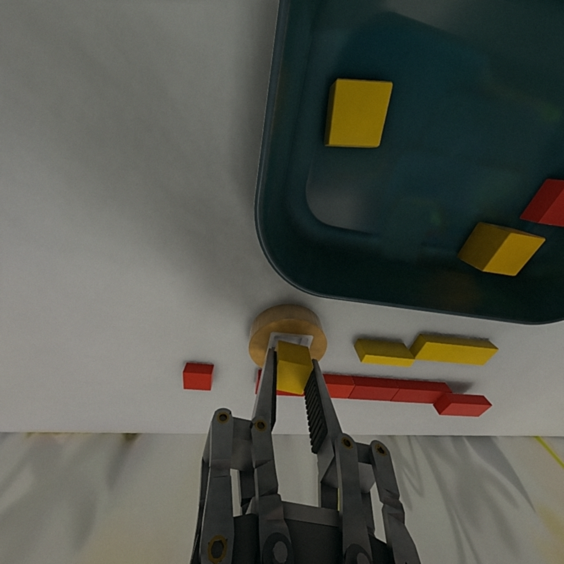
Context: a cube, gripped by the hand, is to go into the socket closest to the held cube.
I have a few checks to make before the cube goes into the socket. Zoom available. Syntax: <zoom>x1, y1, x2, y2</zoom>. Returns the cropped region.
<zoom>240, 300, 340, 400</zoom>
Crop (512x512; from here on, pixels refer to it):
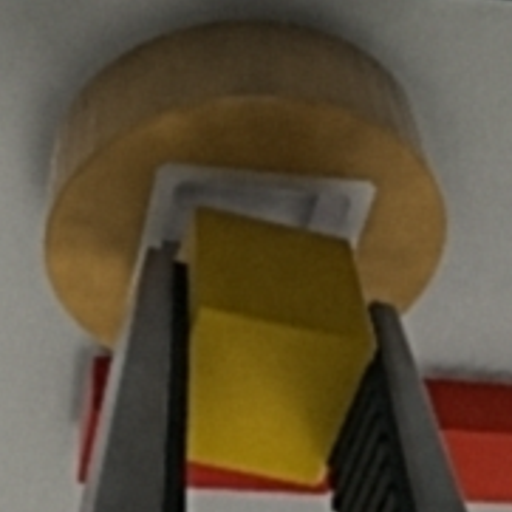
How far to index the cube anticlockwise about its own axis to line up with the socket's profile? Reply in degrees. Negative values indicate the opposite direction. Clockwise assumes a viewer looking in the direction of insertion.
+6
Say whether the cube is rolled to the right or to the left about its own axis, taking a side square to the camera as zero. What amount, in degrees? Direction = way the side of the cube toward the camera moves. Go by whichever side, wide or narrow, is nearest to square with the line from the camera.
21° right
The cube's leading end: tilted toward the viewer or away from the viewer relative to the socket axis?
Away
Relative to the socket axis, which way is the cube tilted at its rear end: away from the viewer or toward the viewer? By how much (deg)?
12° toward
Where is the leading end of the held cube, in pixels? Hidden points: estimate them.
[249, 287]
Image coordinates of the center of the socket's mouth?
[247, 252]
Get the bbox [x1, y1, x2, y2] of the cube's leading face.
[149, 199, 353, 369]
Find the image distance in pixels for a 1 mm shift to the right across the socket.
5.5
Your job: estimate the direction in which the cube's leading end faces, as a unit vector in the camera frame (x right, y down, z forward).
[-0.03, -0.33, 0.94]
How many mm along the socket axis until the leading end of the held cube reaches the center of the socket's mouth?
6 mm
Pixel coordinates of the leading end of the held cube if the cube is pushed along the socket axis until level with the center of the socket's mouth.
[247, 260]
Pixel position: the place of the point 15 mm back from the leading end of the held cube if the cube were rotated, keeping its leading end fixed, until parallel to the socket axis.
[257, 361]
